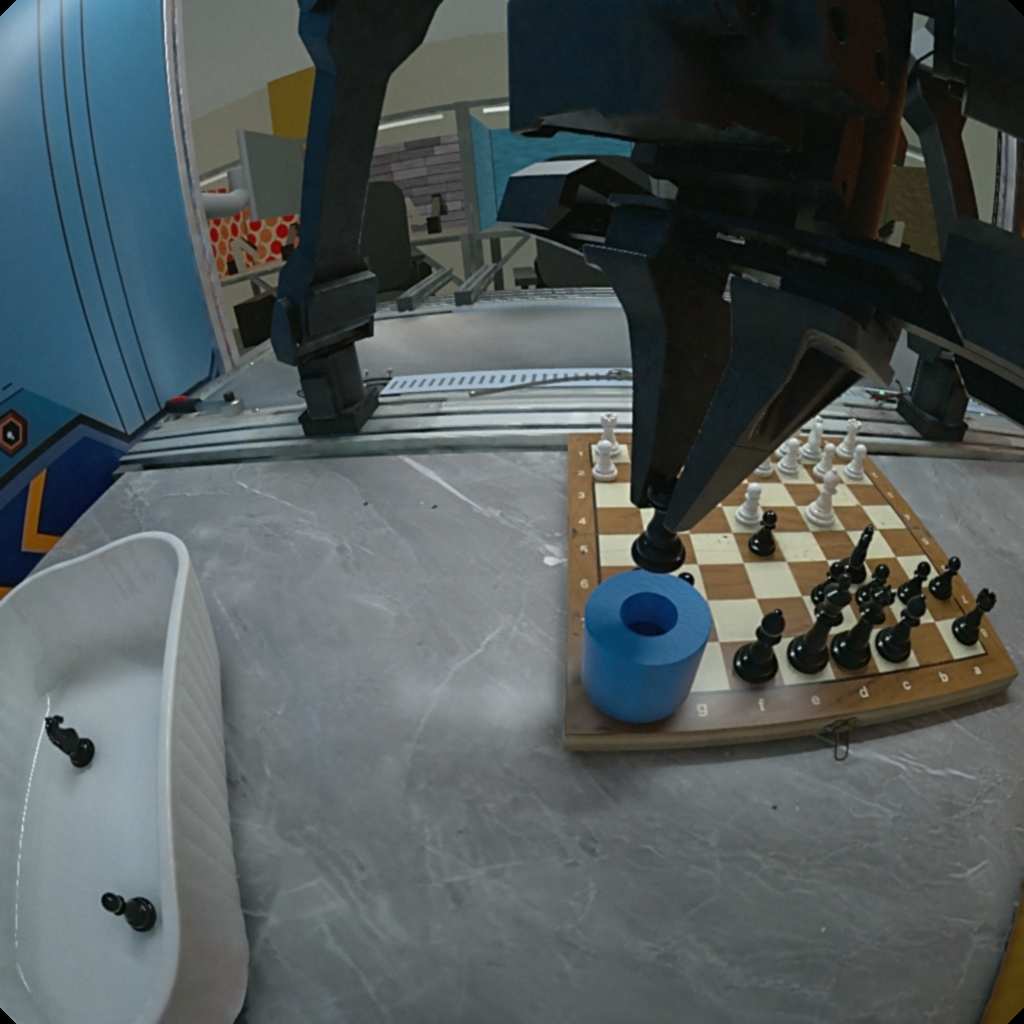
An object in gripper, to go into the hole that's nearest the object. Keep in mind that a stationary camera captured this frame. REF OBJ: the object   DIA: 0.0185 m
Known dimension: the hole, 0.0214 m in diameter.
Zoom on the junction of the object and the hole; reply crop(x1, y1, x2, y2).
crop(520, 400, 790, 670)
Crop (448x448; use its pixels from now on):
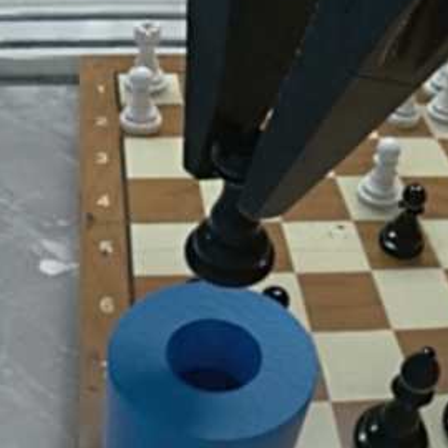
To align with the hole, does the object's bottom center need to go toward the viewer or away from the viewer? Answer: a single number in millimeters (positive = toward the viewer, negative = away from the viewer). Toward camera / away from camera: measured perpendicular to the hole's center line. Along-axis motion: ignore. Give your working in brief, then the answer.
Bottom at (228, 259), hole at (214, 354)
Gap along the axis ≈ 24.7 mm
Pushed straight in, it lands at (215, 344)
Its miss has a component of 10.2 px away from the viewer
Scale that way ≈ 3.39 px/mm
Offset = 10.2 / 3.39 = 3.0 mm
Final answer: 3.0
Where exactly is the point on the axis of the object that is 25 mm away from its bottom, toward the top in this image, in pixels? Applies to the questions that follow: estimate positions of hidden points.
(243, 155)
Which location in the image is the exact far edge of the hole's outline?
(220, 319)
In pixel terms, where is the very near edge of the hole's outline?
(207, 391)
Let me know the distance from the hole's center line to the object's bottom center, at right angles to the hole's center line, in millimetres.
3.0 mm
